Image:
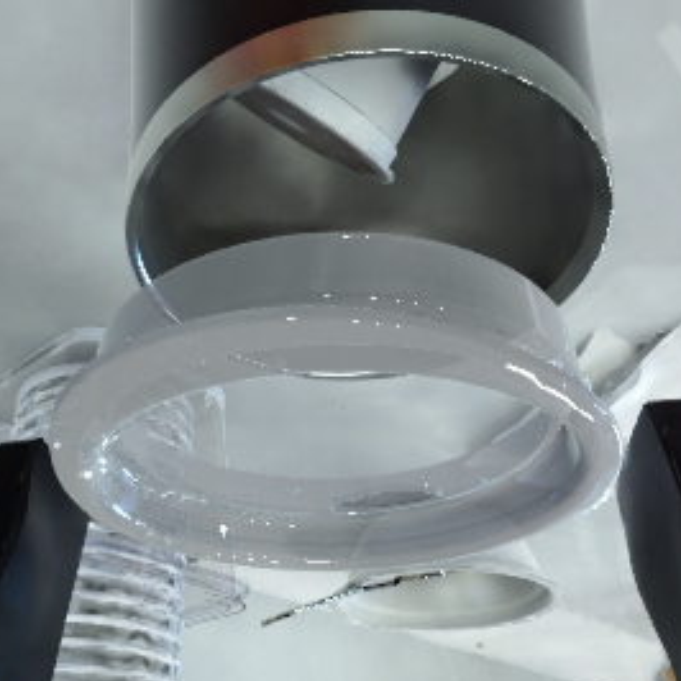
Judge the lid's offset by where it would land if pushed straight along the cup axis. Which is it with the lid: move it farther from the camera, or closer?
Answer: Move it closer to the camera, 2.4 mm.
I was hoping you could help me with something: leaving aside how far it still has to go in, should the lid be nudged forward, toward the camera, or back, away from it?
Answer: forward
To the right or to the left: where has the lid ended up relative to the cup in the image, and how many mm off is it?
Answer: To the left, 5.5 mm
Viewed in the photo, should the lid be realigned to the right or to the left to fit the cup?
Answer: Right
